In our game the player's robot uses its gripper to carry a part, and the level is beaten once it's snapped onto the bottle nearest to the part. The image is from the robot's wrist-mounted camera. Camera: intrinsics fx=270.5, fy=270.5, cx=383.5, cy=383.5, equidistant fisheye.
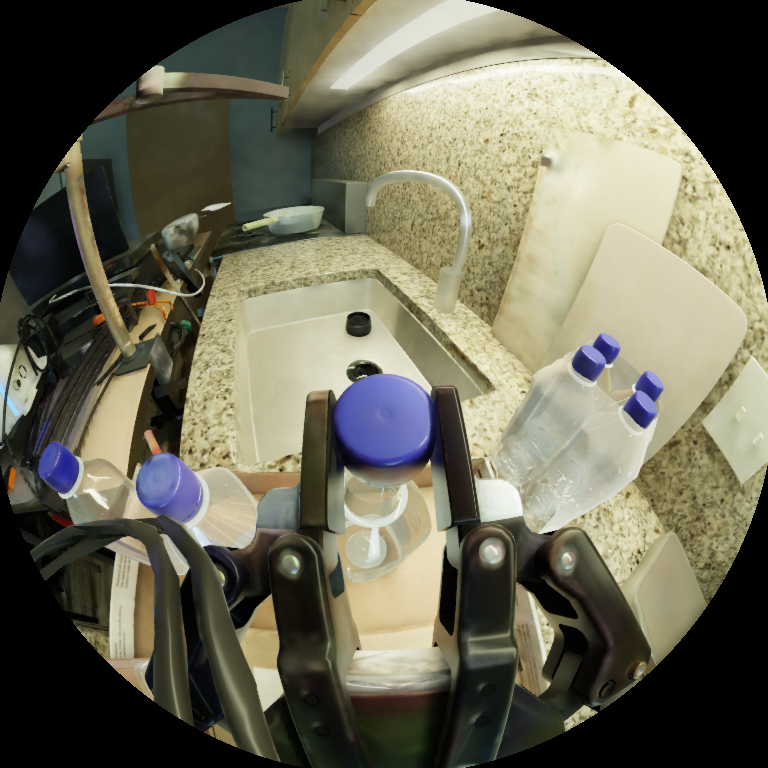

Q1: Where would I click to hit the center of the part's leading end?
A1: [385, 445]
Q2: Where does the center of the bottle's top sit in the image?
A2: [373, 476]
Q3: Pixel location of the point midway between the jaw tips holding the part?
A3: [384, 401]
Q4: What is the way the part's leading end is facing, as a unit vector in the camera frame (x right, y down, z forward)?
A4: [0.01, 0.57, 0.82]
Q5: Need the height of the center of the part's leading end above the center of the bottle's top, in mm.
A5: 24.3
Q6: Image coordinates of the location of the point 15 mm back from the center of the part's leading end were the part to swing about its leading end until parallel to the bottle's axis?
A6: [389, 417]
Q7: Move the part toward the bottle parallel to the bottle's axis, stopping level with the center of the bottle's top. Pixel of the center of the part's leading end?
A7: [380, 476]
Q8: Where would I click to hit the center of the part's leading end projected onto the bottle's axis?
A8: [376, 444]
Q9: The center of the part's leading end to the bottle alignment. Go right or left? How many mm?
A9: 2.8 mm left
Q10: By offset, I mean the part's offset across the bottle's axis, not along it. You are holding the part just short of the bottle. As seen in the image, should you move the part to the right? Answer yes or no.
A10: No
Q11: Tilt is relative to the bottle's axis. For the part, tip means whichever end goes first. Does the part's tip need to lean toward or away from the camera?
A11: It needs to lean toward the camera.
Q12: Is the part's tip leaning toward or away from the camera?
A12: It's leaning away from the camera.
